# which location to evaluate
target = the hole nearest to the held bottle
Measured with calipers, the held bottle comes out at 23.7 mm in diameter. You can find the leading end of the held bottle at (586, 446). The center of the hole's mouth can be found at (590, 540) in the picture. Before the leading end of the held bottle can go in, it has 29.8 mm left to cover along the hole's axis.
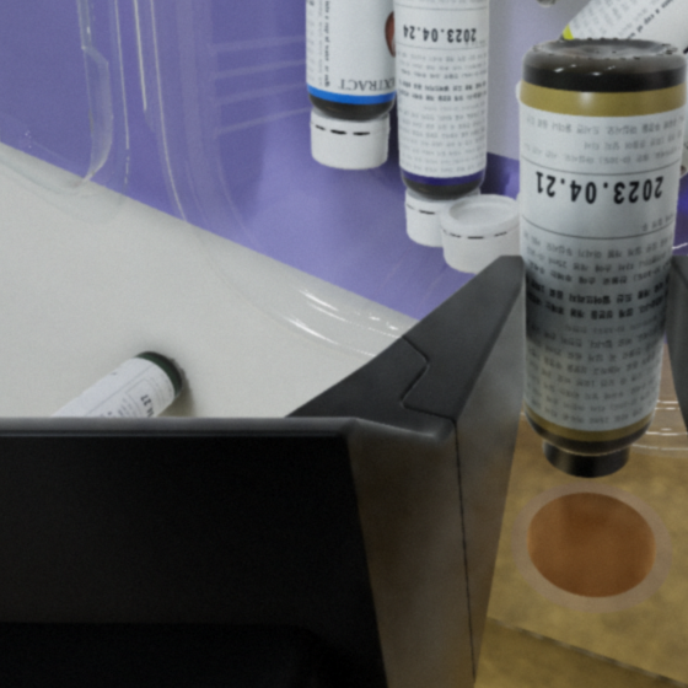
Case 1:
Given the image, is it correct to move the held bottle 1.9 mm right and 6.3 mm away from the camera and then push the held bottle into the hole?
Yes. It's already straight, so go ahead.
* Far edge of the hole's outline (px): (593, 493)
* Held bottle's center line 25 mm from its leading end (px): (592, 326)
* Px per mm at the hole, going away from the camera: 3.9
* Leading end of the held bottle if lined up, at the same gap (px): (598, 424)
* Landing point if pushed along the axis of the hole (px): (579, 564)
